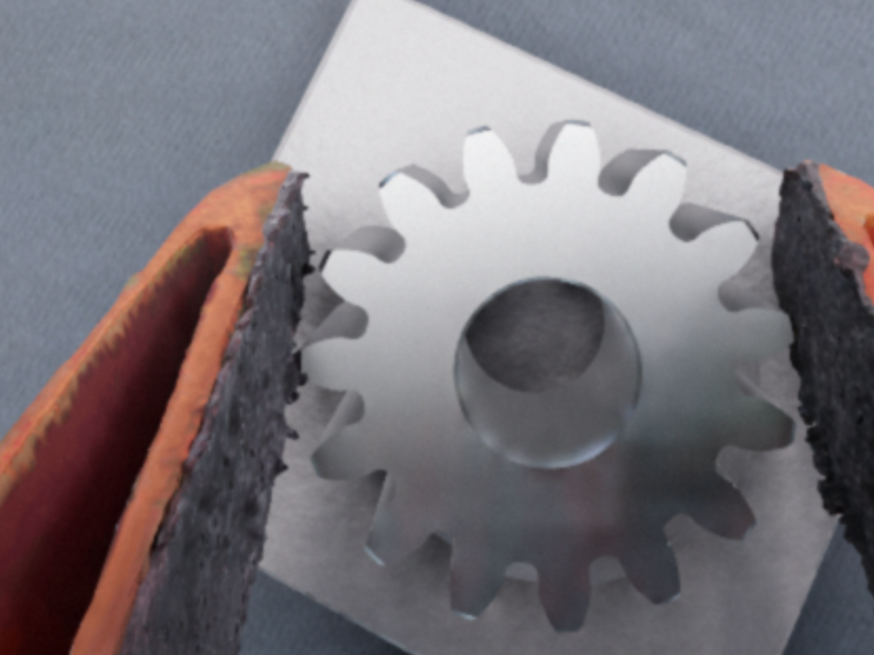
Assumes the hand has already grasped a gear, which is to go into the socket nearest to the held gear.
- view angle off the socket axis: 9 degrees

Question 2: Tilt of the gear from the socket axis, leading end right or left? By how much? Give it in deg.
left, 3 degrees

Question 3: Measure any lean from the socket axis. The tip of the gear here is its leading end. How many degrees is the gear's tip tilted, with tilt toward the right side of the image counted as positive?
-3°
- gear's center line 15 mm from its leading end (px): (541, 347)

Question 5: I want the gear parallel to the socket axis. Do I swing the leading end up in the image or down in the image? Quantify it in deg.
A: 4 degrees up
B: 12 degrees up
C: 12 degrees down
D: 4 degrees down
D

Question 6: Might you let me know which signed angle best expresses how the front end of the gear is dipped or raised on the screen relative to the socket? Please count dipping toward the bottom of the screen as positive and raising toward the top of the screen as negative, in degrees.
-4°

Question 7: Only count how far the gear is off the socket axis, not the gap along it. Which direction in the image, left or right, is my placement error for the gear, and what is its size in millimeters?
Left, 3 mm

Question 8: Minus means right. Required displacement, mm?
-3 mm
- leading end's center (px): (533, 320)
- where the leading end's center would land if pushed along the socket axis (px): (534, 315)
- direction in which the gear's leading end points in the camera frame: [0.02, 0.08, 1.00]
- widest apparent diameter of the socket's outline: 407 px
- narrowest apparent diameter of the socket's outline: 388 px

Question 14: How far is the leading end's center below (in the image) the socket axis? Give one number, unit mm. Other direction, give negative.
-7
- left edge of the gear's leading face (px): (337, 320)
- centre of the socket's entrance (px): (561, 378)
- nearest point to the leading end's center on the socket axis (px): (562, 386)
